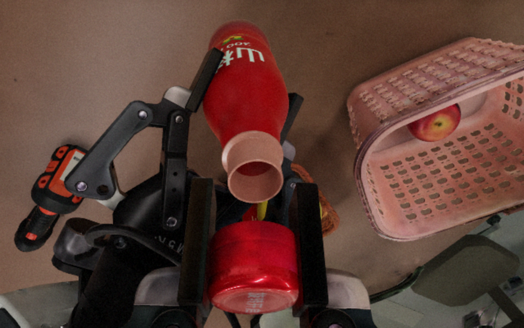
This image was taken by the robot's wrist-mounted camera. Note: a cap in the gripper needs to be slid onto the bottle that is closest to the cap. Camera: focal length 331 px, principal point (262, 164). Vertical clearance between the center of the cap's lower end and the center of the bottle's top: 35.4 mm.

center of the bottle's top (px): (255, 182)
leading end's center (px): (254, 242)
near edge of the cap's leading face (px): (250, 219)
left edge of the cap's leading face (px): (211, 243)
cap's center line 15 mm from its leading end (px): (254, 288)
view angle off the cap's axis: 63°
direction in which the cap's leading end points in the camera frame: [-0.03, -0.77, 0.64]
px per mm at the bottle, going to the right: 2.4
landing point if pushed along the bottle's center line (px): (248, 175)
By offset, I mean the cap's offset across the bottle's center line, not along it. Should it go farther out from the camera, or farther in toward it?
Farther out from the camera, 4 mm.
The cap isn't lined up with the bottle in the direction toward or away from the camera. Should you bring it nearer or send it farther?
Farther
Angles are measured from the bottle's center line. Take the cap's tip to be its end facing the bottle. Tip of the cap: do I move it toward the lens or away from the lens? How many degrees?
Away from the lens, 14°
